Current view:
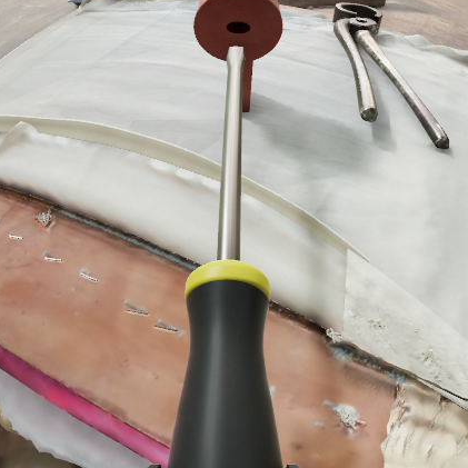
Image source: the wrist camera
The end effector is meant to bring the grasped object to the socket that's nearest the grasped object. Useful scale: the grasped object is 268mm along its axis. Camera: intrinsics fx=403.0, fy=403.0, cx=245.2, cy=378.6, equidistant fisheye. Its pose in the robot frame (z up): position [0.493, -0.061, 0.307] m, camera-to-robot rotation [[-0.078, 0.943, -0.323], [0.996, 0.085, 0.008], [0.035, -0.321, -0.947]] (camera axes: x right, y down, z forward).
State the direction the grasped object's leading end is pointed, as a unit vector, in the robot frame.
[-1.00, -0.08, 0.04]
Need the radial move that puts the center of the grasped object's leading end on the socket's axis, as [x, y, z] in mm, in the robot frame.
[-0.1, 0.8, 5.7]
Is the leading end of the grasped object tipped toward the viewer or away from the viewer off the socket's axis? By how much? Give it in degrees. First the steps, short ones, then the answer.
If it were straight, the grasped object would be seen about 24° from end-on
It's seen about 26° from end-on
Its rear end leans 26 - 24 = 2° away from the viewer, so its leading end points toward the viewer
Answer: toward, 2°
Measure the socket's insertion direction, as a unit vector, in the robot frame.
[-1.00, -0.08, 0.00]
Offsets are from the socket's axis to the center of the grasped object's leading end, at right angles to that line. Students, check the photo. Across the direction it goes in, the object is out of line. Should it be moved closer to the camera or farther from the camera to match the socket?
Closer
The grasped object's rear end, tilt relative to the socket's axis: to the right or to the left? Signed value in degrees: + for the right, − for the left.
0
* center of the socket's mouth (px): (238, 27)
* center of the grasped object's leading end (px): (236, 47)
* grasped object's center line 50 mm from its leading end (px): (234, 92)
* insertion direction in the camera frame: [-0.01, -0.95, 0.32]
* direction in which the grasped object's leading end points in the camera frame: [0.00, -0.96, 0.28]
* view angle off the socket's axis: 21°
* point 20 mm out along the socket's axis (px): (237, 40)
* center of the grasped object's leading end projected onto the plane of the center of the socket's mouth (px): (236, 35)
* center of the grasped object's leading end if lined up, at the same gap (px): (238, 38)
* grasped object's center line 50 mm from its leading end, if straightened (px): (235, 89)
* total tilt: 2°
